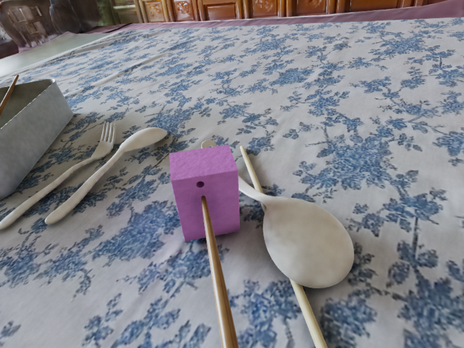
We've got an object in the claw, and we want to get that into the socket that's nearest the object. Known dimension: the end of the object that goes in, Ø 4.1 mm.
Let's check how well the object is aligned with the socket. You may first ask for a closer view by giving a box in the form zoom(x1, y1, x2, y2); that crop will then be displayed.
zoom(140, 150, 240, 250)
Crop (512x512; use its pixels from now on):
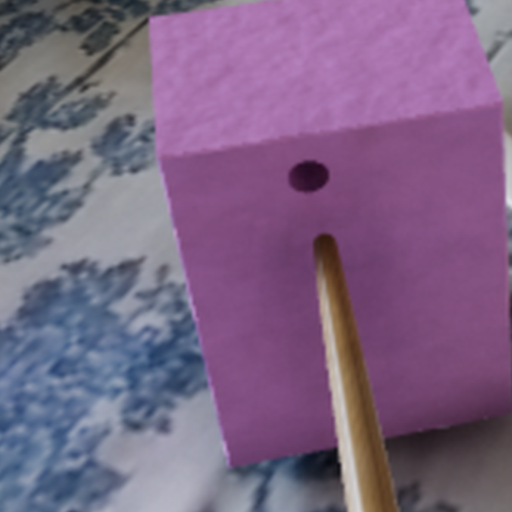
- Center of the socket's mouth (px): (308, 176)
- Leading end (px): (324, 240)
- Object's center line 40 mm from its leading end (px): (364, 461)
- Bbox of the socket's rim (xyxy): [287, 160, 329, 192]
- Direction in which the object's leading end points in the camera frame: [-0.19, -0.50, 0.85]
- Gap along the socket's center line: 2.9 mm
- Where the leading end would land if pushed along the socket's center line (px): (321, 225)

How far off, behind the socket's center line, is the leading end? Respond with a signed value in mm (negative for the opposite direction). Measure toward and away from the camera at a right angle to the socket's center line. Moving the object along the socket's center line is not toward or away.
8.4

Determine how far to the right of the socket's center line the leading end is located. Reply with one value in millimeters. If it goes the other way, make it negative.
0.5

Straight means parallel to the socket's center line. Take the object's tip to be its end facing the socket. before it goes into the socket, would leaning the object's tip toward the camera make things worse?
no
